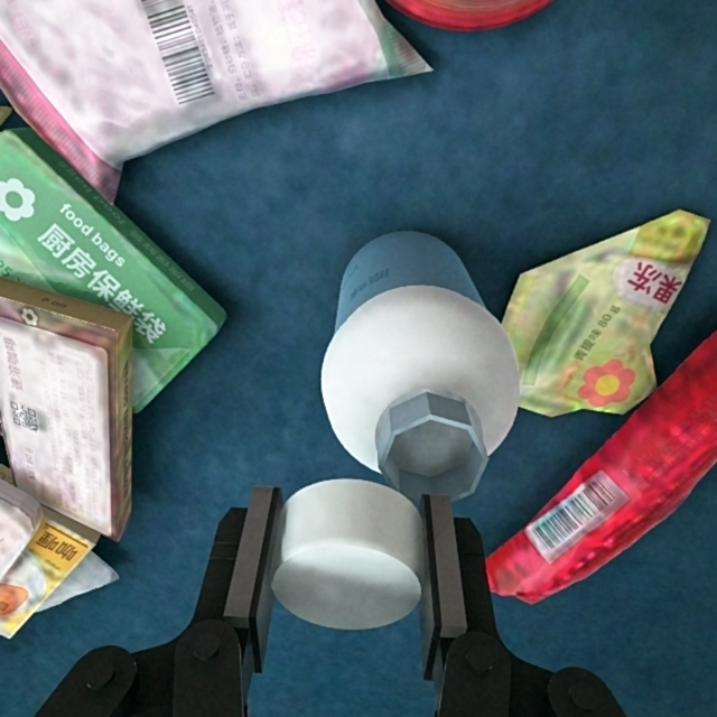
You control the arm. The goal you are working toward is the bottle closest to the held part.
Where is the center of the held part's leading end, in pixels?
(350, 527)
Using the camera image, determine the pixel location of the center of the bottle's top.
(433, 463)
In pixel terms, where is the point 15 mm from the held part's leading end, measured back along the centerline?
(347, 580)
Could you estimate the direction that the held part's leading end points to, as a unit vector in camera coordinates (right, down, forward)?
[0.05, -0.61, 0.79]
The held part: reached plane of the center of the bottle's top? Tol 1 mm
no
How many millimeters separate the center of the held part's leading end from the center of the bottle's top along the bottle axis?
20.0 mm
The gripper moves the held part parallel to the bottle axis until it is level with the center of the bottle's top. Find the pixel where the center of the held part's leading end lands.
(352, 481)
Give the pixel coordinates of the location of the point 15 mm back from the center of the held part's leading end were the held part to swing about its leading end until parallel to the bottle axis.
(348, 569)
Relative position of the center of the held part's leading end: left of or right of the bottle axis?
left
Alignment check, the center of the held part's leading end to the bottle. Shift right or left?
right
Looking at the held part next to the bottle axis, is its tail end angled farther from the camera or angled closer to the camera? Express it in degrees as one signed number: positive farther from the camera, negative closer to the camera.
+15
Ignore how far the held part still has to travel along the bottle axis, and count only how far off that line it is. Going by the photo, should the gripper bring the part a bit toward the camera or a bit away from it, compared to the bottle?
A bit toward the camera, 4.6 mm.
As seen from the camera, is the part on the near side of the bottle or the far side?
far
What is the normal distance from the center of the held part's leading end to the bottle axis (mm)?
23.0 mm
